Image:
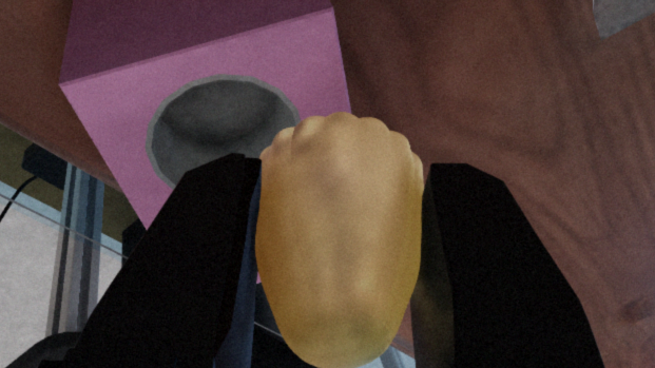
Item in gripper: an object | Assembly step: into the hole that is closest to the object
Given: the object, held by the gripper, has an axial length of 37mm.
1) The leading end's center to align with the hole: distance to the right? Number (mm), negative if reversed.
-19.4
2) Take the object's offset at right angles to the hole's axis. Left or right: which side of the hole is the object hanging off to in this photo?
right
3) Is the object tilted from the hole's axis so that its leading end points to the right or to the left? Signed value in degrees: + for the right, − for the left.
14
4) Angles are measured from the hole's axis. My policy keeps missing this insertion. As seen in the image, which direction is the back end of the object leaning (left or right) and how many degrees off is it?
Left, 14 degrees
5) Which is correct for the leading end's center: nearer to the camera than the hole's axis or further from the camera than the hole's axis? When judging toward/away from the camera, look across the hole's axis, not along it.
nearer
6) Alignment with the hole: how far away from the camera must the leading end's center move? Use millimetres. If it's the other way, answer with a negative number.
5.6
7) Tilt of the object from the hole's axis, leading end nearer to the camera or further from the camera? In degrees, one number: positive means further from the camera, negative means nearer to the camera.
6
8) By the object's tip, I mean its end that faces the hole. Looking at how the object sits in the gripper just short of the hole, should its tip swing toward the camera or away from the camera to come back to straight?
Its tip should swing 6° toward the camera.
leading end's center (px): (337, 182)
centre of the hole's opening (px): (226, 143)
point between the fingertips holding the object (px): (339, 201)
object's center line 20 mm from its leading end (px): (337, 261)
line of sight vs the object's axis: 39 degrees
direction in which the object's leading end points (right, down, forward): [0.01, -0.63, 0.77]
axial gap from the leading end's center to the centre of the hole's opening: 27.4 mm
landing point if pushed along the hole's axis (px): (305, 100)
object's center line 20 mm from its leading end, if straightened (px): (369, 263)
